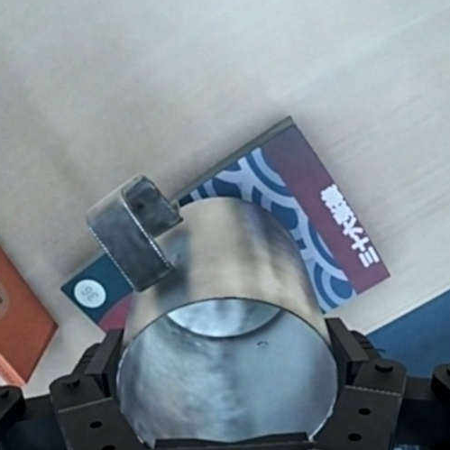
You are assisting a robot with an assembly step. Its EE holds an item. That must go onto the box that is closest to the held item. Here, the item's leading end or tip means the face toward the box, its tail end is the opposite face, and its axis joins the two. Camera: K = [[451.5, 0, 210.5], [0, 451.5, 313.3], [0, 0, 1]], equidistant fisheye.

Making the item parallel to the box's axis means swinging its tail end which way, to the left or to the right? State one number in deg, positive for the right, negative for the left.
-1
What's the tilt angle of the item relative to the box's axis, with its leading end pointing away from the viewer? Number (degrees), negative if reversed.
5
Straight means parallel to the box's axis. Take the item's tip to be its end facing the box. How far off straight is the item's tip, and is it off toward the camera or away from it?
5°, away from the camera
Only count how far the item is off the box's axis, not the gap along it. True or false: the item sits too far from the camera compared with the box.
False
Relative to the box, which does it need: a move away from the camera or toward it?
away
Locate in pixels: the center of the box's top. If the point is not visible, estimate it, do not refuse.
(224, 281)
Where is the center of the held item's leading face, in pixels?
(222, 273)
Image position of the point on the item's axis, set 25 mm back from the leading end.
(223, 300)
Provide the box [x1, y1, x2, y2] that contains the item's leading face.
[143, 196, 300, 339]
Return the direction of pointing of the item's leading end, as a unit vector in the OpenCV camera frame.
[0.00, -0.50, 0.87]
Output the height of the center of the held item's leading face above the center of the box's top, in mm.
25
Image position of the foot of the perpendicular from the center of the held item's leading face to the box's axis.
(224, 309)
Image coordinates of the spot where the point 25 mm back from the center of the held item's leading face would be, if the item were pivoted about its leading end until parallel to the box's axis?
(222, 305)
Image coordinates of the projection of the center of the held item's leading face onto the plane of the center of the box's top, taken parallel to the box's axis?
(221, 247)
